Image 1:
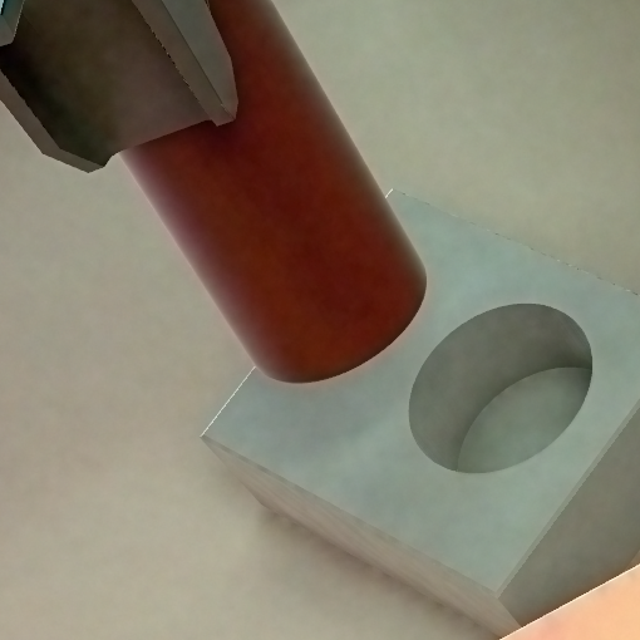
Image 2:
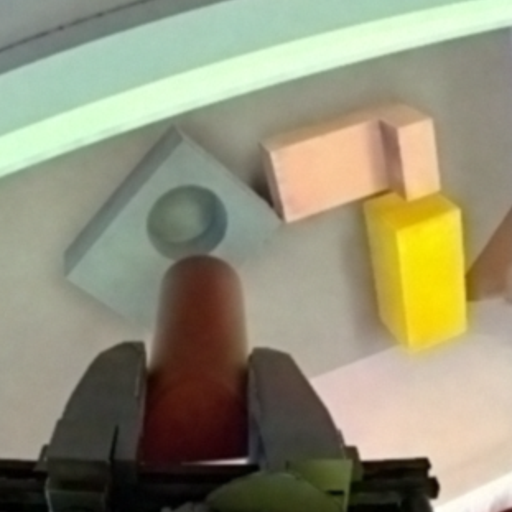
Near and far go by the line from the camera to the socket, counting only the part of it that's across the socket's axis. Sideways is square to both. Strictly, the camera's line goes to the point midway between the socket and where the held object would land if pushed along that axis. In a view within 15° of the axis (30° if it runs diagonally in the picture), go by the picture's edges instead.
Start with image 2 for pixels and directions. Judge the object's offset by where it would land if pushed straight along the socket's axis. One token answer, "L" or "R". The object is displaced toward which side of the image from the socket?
L

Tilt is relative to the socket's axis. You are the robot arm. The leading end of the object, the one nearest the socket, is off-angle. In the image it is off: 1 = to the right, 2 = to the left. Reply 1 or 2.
1

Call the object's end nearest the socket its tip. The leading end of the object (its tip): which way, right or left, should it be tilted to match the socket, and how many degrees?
Left, 11.9°

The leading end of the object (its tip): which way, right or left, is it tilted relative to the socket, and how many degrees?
Right, 11.9°

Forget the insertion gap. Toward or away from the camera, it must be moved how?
Toward the camera

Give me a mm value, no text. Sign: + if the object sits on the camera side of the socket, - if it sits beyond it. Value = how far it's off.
-12

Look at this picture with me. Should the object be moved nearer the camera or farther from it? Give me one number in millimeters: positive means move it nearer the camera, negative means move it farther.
+12 mm
